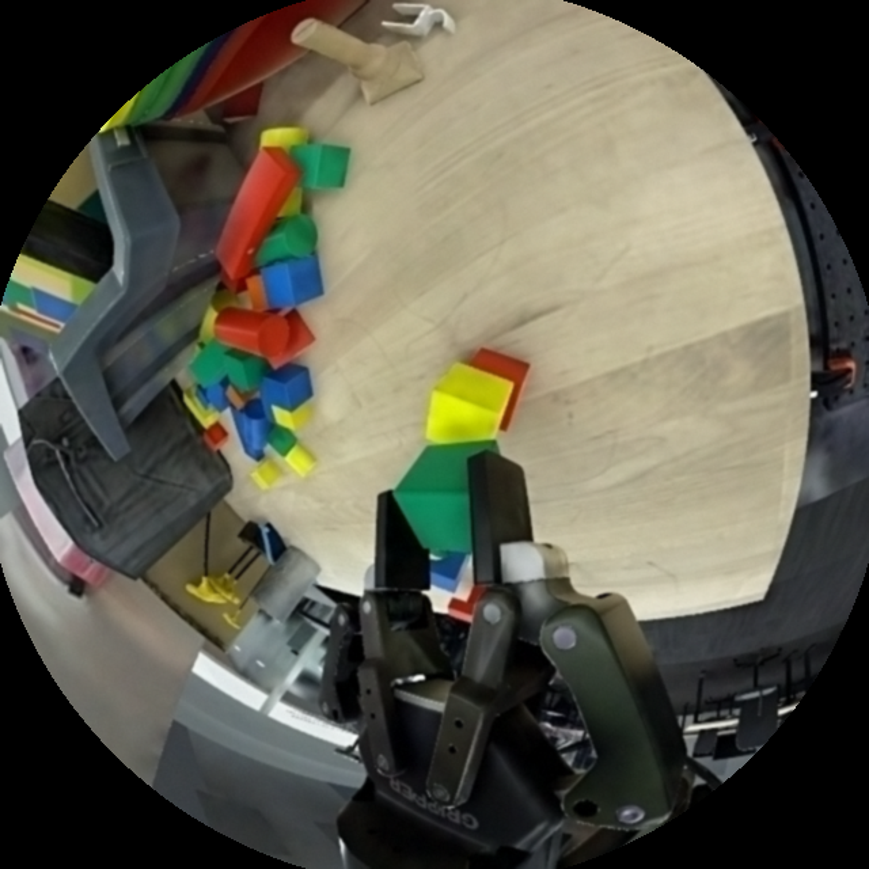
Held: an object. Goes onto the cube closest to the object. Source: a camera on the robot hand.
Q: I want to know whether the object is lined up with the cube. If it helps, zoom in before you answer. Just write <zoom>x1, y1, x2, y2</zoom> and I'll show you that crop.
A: <zoom>360, 340, 620, 600</zoom>
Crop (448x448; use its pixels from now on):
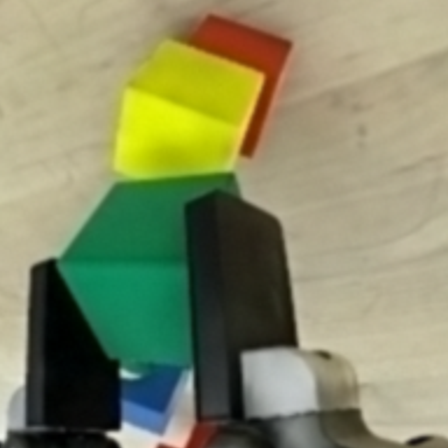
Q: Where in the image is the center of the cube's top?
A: [170, 151]
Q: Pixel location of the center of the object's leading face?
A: [190, 227]
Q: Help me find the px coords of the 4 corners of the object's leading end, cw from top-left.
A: [114, 180], [235, 169], [264, 272], [154, 273]
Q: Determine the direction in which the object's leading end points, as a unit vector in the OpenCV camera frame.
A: [0.39, -0.53, 0.75]
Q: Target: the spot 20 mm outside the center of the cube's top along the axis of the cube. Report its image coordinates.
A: [139, 201]
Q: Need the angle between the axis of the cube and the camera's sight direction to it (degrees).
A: 42°
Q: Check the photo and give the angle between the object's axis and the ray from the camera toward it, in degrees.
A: 44°
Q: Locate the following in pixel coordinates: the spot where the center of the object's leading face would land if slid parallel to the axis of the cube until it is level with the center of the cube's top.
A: [213, 181]
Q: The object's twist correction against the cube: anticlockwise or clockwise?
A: The twist correction is clockwise.
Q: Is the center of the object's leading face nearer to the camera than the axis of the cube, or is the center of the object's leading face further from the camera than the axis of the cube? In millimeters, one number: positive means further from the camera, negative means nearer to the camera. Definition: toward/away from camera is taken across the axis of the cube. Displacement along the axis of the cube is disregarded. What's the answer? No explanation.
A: 2
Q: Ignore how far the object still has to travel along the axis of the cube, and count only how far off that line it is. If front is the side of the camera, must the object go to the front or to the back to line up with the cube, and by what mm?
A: To the front, 2 mm.
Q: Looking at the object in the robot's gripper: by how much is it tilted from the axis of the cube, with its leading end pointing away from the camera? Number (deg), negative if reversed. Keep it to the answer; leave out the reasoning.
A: 4
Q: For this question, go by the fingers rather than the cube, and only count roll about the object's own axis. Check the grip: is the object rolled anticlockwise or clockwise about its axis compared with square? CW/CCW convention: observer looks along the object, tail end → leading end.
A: clockwise
